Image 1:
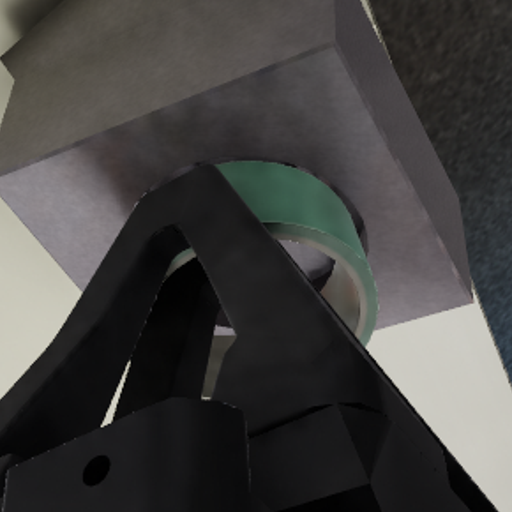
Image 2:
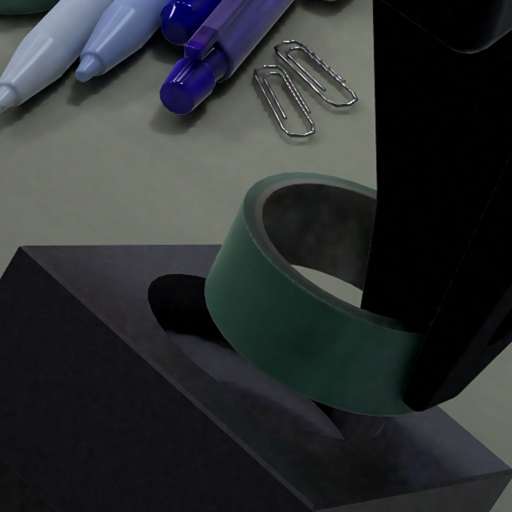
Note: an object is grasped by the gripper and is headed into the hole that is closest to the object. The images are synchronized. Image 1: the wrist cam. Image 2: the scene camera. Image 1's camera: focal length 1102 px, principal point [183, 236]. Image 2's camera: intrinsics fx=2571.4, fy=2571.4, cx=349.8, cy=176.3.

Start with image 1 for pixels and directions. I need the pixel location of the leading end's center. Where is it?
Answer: [236, 260]

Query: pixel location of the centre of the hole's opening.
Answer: [245, 249]

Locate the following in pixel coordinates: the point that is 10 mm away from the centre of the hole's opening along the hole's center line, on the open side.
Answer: [243, 287]

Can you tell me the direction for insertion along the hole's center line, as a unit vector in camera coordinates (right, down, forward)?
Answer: [0.08, -0.70, 0.71]

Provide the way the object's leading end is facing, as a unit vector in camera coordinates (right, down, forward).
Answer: [-0.11, -0.62, 0.78]

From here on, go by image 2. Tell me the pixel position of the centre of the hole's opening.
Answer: [267, 355]

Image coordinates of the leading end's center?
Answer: [325, 331]

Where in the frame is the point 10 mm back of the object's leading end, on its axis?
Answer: [349, 284]

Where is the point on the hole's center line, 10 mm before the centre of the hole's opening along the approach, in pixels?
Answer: [297, 307]

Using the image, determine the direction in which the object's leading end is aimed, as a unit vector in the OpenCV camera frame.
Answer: [-0.39, 0.80, 0.45]

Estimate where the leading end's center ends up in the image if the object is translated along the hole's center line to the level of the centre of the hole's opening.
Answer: [291, 384]

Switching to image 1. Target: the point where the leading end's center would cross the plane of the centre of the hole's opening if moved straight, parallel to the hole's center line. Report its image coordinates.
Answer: [239, 218]

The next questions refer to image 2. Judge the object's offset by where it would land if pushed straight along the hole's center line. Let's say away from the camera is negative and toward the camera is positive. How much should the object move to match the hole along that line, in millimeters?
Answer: -6 mm

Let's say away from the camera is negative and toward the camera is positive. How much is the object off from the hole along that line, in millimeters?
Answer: +6 mm

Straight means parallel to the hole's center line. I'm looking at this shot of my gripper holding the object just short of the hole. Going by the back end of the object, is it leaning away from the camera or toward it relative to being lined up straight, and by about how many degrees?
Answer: Toward the camera, 11°

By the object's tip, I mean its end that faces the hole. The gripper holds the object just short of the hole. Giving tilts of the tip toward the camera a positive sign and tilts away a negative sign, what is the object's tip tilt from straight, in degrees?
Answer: -11°

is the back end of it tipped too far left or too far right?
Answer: left

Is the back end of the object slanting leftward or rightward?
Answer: It slants leftward.
